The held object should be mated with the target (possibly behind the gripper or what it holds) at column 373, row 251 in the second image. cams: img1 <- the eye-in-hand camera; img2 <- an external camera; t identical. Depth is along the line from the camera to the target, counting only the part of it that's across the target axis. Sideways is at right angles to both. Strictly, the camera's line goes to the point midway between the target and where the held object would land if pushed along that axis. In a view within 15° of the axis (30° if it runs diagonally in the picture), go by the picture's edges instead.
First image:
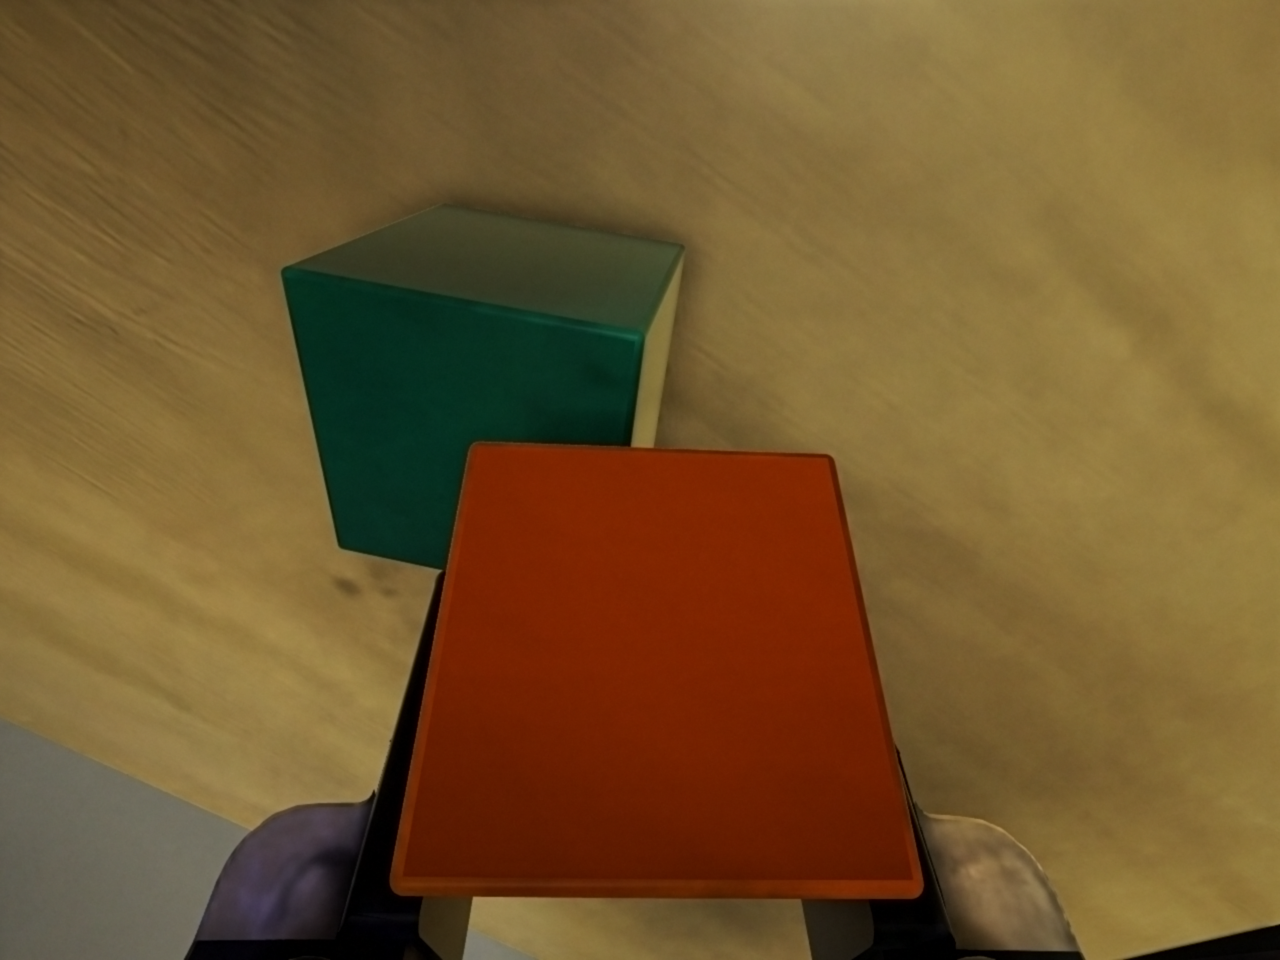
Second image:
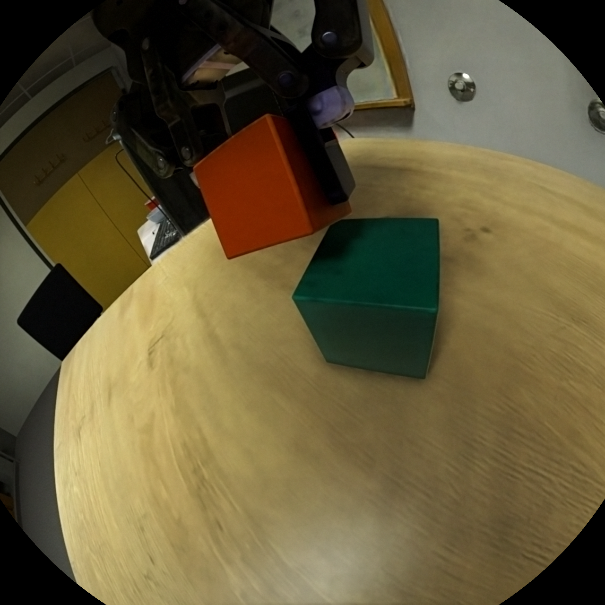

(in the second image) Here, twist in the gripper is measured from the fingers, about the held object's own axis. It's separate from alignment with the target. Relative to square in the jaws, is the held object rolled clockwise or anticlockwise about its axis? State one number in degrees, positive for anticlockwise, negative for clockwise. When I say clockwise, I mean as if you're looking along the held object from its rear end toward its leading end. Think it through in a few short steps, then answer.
Across its leading end, its midline runs from [257, 245] to [337, 221]
Square in the fingers, that would run from [257, 245] to [337, 221]
So it's rolled about 0°
=> 0

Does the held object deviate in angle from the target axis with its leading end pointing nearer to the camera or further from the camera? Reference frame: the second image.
Nearer

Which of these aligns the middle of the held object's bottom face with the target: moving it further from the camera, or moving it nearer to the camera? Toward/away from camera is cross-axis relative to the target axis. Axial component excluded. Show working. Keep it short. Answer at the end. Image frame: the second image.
The second image: leading end at [292, 234], target at [373, 251]
The first image: leading end at [644, 531], target at [463, 461]
Let g be the gap along the axis, d the offset away from the second image's camera, and s the offset to the right in the second image
s ≈ -27.2 mm
In the second image it looks 12.6 mm out along the axis: 0.79 g + 0.61 d + 0.11 s = 12.6
In the first image it looks 23.8 mm across the axis (right is positive): 0.87 d - 0.5 s = 23.8
Solving: g = 10.7 mm, d = 11.7 mm
=> Nearer

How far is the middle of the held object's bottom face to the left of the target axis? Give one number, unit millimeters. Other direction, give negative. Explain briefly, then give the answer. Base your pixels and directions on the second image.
Leading end at [292, 234], target at [373, 251]
Gap along the axis ≈ 10.9 mm
Pushed straight on, it lands at [302, 255]
Its miss has a component of 69.2 px to the left
Scale that way ≈ 2.54 px/mm
Offset = 69.2 / 2.54 = 27.2 mm
=> 27.2

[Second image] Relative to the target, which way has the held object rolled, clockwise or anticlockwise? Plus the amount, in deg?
Anticlockwise, 2 deg

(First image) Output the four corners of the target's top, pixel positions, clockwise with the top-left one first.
[273, 265], [645, 332], [608, 610], [335, 552]

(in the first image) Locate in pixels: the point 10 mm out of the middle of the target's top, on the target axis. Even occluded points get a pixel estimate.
[435, 498]

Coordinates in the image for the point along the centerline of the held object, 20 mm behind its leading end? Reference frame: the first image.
[643, 685]

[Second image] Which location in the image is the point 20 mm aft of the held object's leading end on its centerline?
[275, 186]

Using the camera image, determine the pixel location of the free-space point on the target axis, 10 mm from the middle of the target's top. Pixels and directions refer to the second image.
[368, 229]

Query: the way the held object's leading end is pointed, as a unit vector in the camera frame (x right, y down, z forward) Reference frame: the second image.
[0.33, 0.88, 0.34]

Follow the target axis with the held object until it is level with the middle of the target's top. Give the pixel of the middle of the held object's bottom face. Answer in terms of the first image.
[655, 485]

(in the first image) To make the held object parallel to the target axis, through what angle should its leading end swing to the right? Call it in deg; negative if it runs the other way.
18

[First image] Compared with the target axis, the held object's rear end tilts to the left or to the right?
Right

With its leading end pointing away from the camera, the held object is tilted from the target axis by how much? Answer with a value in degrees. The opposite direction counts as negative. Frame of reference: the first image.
-18

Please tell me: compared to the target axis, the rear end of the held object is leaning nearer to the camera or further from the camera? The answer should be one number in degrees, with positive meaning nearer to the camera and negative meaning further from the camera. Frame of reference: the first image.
-18
